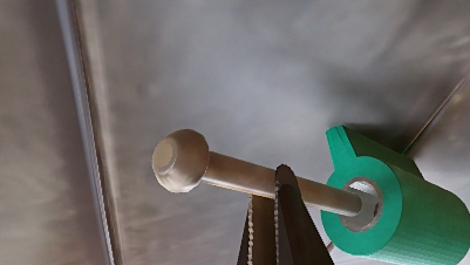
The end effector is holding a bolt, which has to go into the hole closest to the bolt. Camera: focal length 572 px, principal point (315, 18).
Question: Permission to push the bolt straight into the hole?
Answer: Yes. It's lined up and straight, so push it straight in.
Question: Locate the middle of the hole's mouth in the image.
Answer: (359, 203)
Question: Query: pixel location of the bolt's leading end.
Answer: (353, 204)
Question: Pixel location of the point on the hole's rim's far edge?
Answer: (341, 198)
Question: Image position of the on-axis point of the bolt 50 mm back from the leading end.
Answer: (185, 161)
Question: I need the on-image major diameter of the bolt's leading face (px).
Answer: 24 px
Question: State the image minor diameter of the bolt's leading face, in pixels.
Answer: 19 px
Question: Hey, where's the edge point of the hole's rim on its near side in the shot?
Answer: (378, 209)
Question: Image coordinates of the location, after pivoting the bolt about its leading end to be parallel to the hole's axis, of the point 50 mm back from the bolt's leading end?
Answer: (185, 151)
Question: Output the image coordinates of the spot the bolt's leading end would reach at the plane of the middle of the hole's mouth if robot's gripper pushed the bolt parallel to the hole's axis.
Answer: (358, 206)
